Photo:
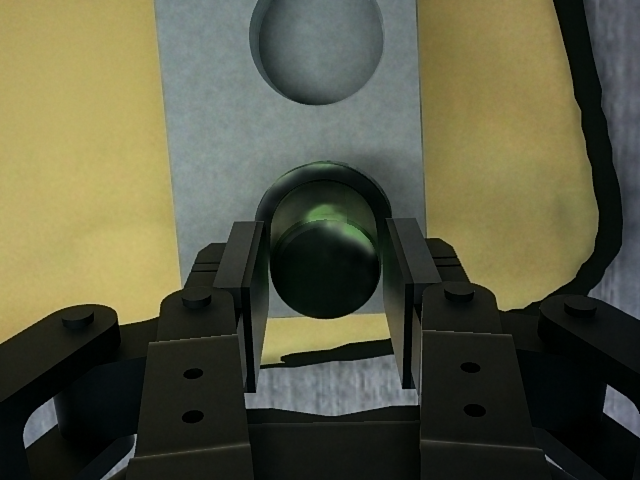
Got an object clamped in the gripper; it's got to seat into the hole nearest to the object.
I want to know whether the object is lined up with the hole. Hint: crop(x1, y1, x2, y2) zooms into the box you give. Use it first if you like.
crop(170, 70, 470, 370)
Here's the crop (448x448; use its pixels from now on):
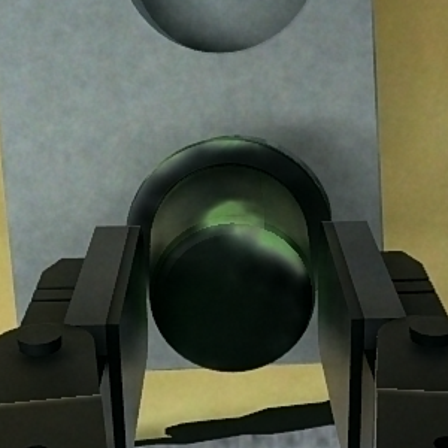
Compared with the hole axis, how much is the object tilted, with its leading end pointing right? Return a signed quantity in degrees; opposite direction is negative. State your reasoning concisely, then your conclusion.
Leading end at (229, 237)
20 mm back along its center line: (231, 279)
If it were straight, that would be at (220, 257)
The difference has a component of 10.9 px right
At about 6.74 px/mm, that's 10.9 / 6.74 = 1.6 mm
Its tail end leans asin(1.6 / 20) = 5° that way, so its leading end points left
=> -5
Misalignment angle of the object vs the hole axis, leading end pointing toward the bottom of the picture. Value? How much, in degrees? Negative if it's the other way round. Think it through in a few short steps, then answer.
Leading end at (229, 237)
20 mm back along its center line: (231, 279)
If it were straight, that would be at (220, 257)
The difference has a component of 22.1 px toward the bottom of the picture
At about 6.65 px/mm, that's 22.1 / 6.65 = 3.3 mm
Its tail end leans asin(3.3 / 20) = 9° that way, so its leading end points toward the top of the picture
=> -9
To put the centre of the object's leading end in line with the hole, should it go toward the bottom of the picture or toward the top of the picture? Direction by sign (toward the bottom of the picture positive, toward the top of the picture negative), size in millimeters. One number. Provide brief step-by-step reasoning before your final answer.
Leading end at (229, 237), hole at (236, 233)
Gap along the axis ≈ 22.1 mm
Pushed straight in, it lands at (236, 220)
Its miss has a component of 12.7 px toward the top of the picture
Scale that way ≈ 5.3 px/mm
Offset = 12.7 / 5.3 = 2.4 mm
=> 2.4
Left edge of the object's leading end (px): (125, 239)
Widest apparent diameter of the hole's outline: 195 px
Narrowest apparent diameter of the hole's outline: 191 px
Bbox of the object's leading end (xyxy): [126, 137, 331, 332]
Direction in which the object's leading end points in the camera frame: [-0.01, -0.32, 0.95]
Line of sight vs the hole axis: 9 degrees
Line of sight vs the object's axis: 18 degrees
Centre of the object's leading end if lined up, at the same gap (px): (229, 252)
